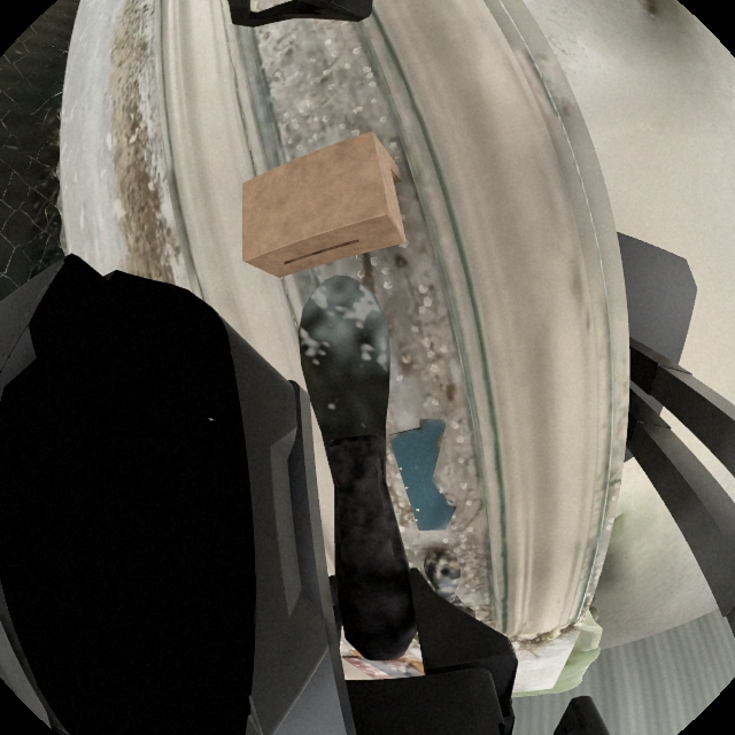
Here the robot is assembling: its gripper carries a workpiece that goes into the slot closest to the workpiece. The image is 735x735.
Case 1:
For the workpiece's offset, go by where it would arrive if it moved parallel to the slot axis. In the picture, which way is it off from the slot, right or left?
right
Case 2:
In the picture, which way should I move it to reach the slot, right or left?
left
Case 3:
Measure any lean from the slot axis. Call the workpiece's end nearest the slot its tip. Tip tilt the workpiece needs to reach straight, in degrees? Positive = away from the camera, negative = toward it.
-13°
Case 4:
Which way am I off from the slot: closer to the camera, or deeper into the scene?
Deeper into the scene.
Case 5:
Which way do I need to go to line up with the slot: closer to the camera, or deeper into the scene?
Closer to the camera.
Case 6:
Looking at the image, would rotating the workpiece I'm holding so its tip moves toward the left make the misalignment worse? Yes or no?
No
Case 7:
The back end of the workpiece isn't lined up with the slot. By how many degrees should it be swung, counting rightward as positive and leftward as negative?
+2°
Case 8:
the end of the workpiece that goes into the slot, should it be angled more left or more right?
left
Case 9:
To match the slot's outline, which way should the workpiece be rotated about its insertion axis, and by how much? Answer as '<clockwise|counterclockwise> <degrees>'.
counterclockwise 14
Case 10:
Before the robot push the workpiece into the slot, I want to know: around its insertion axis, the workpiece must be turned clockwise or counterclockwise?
Counterclockwise
